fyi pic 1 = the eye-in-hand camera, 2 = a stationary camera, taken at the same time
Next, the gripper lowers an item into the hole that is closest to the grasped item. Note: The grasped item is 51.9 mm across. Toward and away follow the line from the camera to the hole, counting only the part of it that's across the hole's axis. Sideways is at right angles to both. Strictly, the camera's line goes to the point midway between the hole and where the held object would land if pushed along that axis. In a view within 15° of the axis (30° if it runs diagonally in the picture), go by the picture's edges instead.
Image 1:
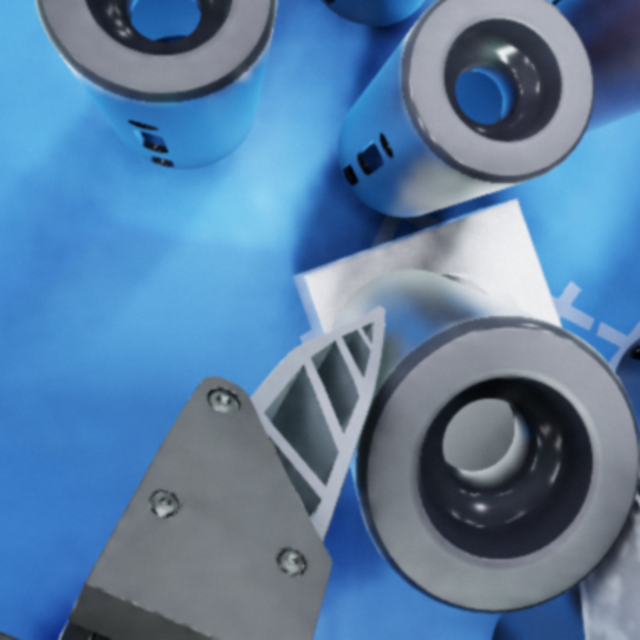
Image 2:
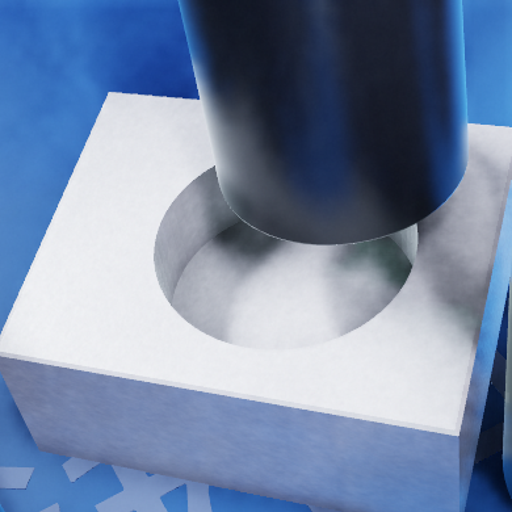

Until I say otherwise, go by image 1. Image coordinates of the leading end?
(409, 351)
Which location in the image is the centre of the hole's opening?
(458, 357)
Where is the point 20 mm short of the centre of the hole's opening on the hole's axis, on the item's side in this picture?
(477, 363)
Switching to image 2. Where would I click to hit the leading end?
(341, 161)
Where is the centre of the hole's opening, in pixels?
(282, 241)
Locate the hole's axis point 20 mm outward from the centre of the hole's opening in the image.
(271, 178)
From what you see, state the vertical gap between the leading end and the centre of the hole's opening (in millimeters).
8.4 mm
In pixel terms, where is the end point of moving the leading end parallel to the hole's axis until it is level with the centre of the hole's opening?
(344, 187)
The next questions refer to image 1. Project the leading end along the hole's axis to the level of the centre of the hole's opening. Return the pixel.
(403, 348)
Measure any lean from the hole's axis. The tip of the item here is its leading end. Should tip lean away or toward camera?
toward
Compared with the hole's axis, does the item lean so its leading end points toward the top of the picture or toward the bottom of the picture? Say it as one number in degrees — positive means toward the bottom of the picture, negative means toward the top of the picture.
-6
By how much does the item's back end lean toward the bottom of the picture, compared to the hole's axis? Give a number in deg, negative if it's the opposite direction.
6
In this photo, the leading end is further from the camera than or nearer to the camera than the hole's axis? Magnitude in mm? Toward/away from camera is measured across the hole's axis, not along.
Nearer, 18.7 mm
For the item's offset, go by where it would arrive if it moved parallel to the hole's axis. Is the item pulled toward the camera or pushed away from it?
pulled
